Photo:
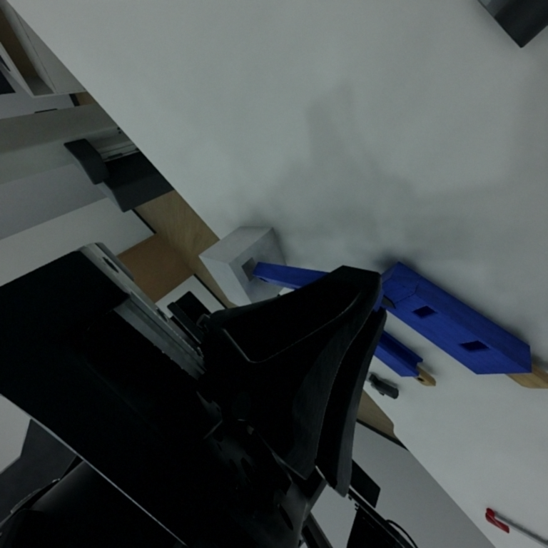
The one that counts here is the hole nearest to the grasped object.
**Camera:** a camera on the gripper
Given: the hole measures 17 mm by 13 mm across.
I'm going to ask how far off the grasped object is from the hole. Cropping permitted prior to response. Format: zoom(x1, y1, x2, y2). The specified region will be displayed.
zoom(230, 220, 330, 320)
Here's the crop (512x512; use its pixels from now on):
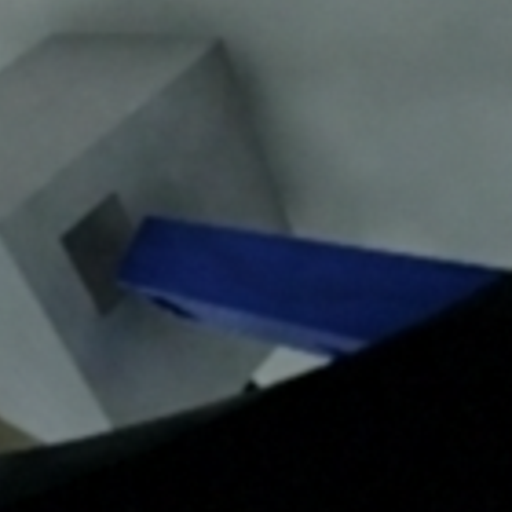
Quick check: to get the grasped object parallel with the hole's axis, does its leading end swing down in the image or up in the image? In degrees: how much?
Up, 2°
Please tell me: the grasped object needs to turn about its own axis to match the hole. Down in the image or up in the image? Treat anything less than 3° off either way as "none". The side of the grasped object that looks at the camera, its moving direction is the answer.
Up
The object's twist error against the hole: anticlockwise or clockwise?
The twist error is anticlockwise.
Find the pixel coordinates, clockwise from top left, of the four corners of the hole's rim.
x=58, y=238, x=114, y=189, x=154, y=270, x=102, y=319
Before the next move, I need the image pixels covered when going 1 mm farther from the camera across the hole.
4.7
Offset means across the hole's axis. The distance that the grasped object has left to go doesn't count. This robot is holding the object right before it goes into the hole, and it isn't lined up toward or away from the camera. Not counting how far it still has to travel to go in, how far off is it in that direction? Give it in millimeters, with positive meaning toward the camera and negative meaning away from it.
-8.7 mm
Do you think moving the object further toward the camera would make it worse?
No
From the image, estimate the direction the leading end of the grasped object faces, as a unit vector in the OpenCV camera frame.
[-0.65, -0.14, 0.75]
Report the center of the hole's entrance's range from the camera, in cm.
15.4 cm
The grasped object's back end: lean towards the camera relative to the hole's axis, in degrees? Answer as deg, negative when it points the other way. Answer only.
6
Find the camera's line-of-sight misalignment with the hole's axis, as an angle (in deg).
41°
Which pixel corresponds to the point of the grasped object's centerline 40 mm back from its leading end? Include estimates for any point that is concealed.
x=341, y=306
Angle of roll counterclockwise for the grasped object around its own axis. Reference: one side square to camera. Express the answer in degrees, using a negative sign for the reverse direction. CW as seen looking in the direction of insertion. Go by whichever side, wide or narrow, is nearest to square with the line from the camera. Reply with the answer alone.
-16
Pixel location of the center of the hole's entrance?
x=108, y=255
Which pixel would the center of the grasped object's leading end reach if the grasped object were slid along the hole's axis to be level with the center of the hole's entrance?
x=147, y=263
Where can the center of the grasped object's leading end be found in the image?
x=162, y=268
